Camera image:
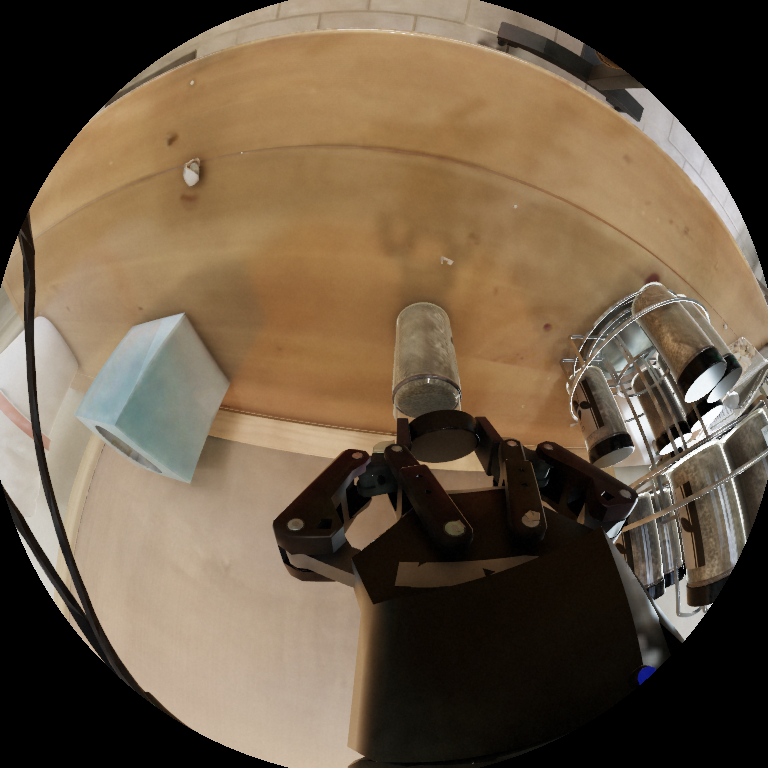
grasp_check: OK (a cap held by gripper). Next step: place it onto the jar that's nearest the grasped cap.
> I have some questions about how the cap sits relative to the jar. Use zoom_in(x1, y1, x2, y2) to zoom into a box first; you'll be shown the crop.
zoom_in(370, 340, 550, 520)
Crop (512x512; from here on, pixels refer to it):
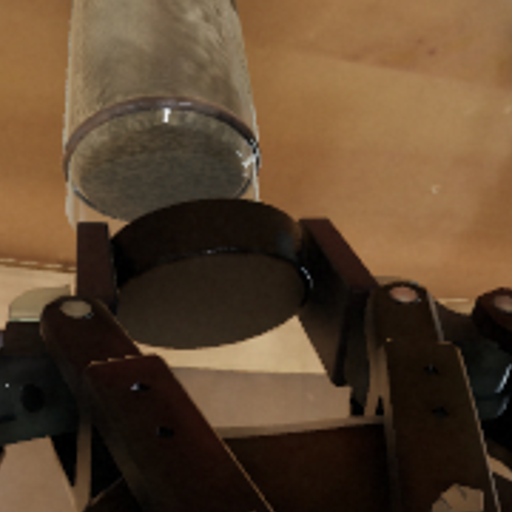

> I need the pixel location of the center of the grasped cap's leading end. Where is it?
[202, 256]

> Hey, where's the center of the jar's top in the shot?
[163, 212]

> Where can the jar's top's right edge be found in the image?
[260, 207]

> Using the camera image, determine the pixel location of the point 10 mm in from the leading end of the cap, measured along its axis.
[207, 297]

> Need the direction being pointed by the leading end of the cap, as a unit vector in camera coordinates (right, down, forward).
[0.00, -0.76, 0.66]

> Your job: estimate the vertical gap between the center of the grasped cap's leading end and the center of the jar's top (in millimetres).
3.5 mm

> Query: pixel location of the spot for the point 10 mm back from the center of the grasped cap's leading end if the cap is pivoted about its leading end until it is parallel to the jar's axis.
[204, 297]

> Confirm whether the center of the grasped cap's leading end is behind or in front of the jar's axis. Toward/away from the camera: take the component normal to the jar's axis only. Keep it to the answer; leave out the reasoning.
behind

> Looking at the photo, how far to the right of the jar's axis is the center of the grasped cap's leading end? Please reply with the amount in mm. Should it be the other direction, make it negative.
7.9

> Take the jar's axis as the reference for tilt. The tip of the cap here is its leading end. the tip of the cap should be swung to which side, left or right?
right

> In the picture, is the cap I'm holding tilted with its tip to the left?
Yes
